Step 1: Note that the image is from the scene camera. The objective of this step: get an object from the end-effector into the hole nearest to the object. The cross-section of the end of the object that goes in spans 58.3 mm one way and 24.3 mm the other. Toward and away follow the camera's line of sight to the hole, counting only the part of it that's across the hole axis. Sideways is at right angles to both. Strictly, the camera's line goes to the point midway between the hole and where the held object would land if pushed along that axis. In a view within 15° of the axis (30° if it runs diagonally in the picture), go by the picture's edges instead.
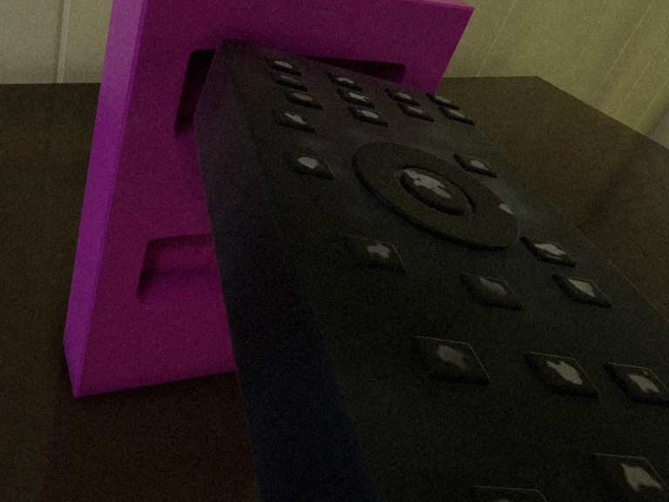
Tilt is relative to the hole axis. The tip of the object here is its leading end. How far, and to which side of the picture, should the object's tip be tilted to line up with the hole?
7° to the left
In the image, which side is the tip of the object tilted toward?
Right
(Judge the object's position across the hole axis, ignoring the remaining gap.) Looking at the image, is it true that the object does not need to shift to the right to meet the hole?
Yes
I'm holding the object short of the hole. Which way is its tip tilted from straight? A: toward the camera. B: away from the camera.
B
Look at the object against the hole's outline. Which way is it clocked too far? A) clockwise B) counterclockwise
A
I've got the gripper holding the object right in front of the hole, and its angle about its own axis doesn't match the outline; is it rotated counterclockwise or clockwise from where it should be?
It's rotated 5° clockwise from where it should be.
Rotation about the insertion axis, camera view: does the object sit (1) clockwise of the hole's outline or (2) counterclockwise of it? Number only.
1
